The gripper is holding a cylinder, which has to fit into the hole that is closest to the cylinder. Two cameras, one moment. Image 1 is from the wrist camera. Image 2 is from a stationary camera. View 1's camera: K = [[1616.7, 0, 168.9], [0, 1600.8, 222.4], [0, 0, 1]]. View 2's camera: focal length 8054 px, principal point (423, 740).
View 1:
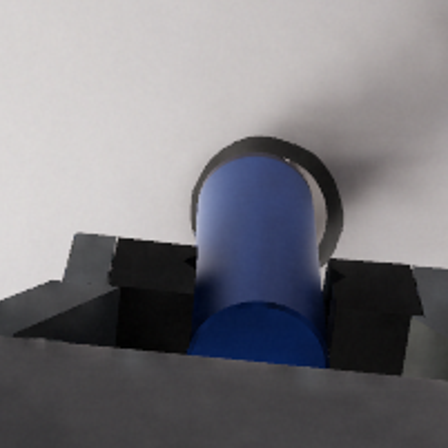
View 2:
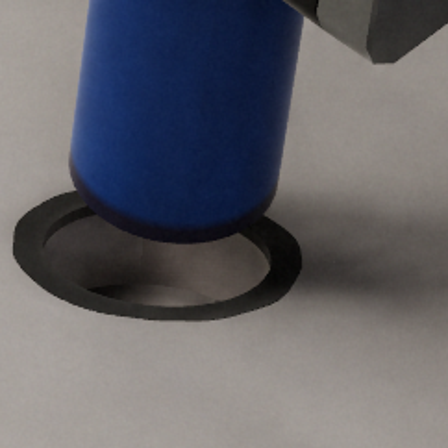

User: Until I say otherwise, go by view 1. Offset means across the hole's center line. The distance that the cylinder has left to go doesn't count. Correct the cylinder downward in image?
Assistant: Yes
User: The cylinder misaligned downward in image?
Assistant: No
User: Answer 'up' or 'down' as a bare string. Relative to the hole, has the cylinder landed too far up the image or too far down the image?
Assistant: up
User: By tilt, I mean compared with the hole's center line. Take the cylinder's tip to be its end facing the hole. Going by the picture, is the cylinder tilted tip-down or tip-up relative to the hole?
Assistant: tip-up
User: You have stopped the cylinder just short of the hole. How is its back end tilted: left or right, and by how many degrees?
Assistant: Right, 11°
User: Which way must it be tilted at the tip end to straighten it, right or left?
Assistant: right
